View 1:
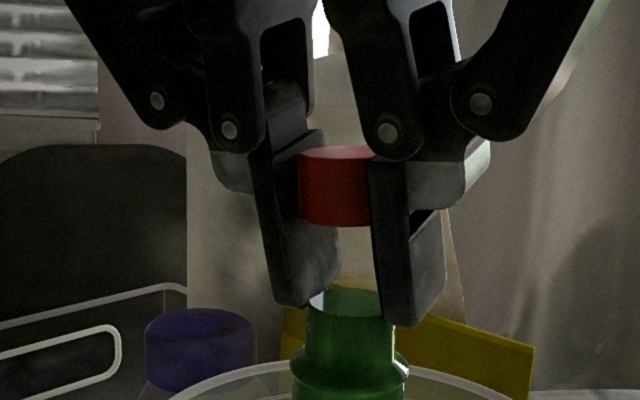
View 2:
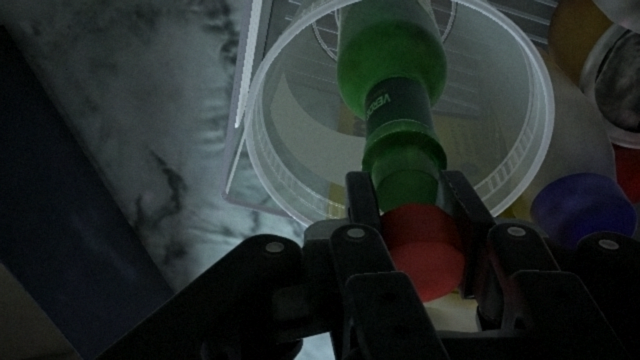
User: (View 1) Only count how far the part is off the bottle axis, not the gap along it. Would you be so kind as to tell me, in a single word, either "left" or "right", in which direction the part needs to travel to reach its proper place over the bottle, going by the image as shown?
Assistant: right
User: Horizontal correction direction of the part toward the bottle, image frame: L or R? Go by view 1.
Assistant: R
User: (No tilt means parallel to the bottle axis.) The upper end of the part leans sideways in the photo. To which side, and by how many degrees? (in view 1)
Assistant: Left, 5°
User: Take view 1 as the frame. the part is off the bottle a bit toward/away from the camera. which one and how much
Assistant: toward, 3.0 mm
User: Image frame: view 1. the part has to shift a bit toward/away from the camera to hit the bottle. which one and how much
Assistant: away, 3.0 mm
